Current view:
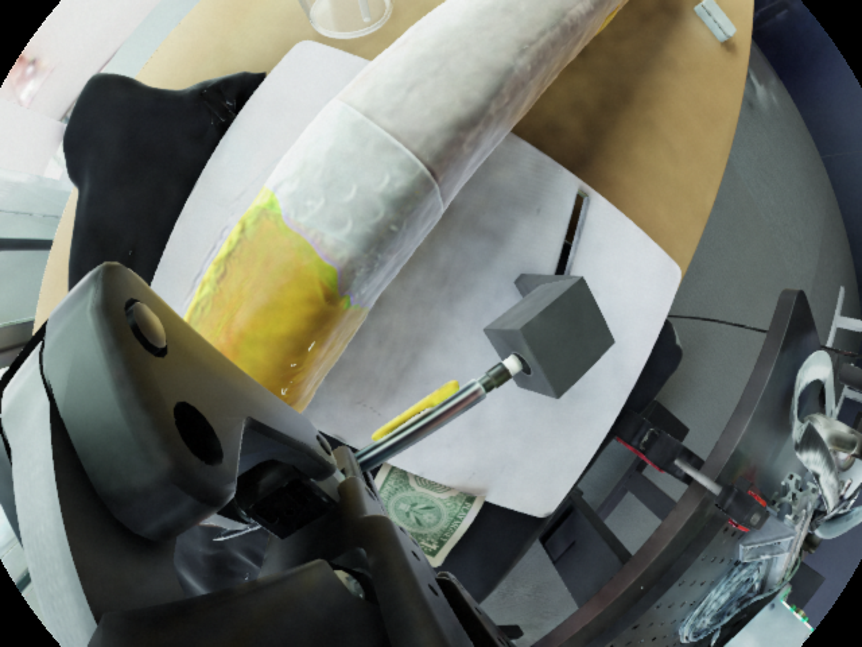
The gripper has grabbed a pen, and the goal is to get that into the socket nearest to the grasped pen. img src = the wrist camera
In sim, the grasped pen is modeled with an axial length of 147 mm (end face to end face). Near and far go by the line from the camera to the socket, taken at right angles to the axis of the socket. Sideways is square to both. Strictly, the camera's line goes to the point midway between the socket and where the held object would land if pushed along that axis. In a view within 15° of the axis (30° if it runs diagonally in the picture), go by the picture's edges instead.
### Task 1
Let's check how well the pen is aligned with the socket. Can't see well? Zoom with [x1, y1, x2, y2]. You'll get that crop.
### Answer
[440, 270, 580, 410]
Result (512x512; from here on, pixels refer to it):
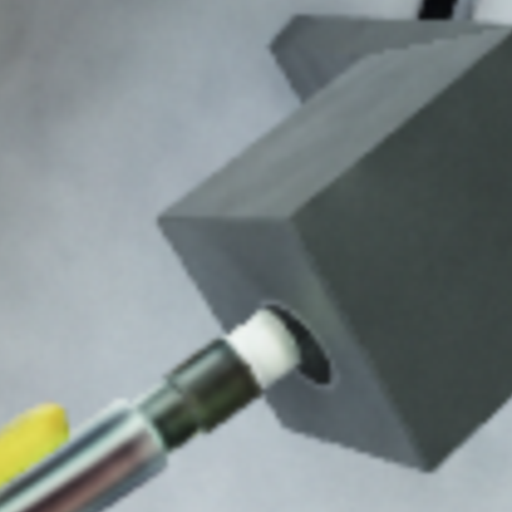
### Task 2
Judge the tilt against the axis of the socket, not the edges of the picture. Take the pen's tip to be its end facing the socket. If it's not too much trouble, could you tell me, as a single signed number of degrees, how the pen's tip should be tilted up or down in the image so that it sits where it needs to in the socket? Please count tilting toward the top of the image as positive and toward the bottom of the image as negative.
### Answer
+4.1°
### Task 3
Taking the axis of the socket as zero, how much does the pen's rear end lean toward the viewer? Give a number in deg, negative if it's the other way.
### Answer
-6.2
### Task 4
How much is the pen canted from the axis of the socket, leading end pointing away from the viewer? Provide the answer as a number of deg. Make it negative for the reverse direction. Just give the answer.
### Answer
-6.2
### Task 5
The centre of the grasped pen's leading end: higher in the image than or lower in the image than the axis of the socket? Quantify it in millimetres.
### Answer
higher, 1.7 mm
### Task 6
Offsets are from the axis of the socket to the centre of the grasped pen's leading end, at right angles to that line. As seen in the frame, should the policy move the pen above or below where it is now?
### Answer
Below
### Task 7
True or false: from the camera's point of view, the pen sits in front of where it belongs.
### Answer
True
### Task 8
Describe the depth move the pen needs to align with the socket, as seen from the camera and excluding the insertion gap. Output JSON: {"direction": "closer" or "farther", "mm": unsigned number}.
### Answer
{"direction": "farther", "mm": 3.6}
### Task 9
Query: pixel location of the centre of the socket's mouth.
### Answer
(297, 345)
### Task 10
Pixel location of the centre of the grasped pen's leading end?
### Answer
(283, 335)
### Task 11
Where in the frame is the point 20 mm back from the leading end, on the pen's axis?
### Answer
(114, 452)
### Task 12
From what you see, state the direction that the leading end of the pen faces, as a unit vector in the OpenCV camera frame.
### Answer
[0.84, -0.54, 0.10]
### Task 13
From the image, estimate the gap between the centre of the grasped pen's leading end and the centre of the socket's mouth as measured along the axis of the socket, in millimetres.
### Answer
1.8 mm
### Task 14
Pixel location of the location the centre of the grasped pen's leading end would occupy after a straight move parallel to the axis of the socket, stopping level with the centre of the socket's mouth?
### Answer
(296, 324)
